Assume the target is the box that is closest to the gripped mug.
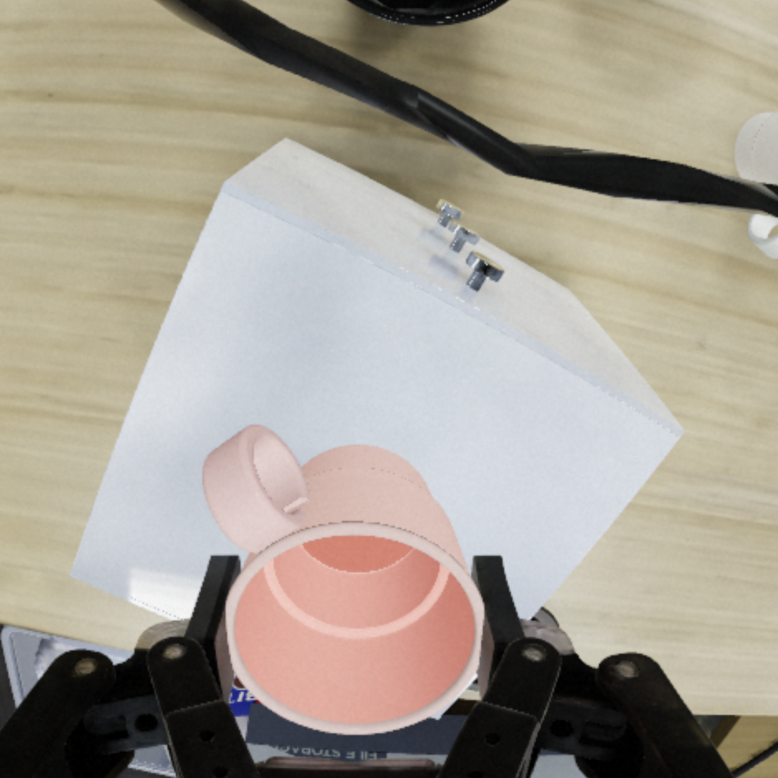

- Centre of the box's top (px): [355, 512]
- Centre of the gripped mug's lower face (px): [358, 512]
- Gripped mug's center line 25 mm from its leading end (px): [356, 552]
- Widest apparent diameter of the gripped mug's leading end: 148 px
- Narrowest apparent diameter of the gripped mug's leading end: 131 px
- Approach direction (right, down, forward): [0.05, -0.51, 0.86]
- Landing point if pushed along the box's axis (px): [358, 484]

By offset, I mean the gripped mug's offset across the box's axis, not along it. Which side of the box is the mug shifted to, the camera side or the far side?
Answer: The camera side, 10.9 mm.

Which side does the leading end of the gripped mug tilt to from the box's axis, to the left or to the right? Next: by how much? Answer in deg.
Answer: 0°

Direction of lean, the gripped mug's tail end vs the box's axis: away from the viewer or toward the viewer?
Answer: Toward

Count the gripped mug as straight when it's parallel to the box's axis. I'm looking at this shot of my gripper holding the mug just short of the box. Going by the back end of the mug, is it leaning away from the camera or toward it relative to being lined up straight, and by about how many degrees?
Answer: Toward the camera, 7°
